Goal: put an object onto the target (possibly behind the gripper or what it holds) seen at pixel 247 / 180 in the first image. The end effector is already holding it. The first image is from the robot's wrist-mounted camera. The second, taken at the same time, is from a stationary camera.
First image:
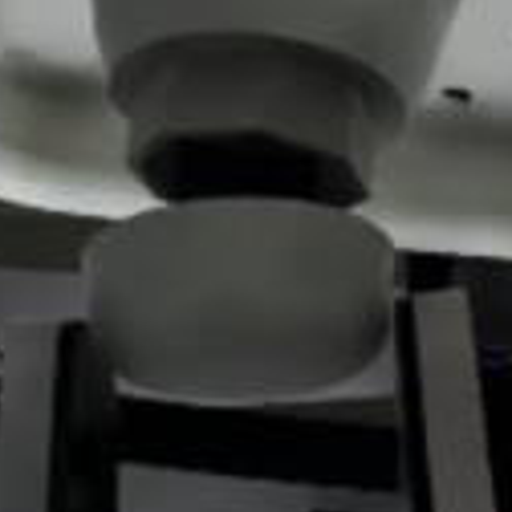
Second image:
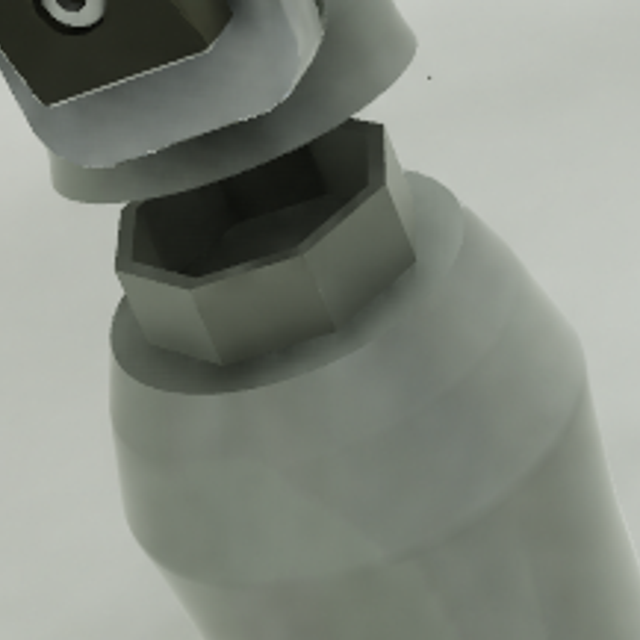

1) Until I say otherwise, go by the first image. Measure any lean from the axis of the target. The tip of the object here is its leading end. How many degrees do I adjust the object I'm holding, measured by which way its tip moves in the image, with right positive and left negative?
8°

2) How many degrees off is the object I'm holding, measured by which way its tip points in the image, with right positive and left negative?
-8°

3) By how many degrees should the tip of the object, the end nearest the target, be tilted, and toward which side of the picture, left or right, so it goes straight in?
8° to the right

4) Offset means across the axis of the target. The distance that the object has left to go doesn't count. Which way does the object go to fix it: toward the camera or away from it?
Toward the camera, 1.5 mm.

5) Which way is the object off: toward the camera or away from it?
Away from the camera, 1.5 mm.

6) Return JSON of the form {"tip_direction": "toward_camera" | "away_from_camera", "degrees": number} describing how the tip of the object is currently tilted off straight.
{"tip_direction": "away_from_camera", "degrees": 3}

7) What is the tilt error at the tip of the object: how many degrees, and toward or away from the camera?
3° away from the camera
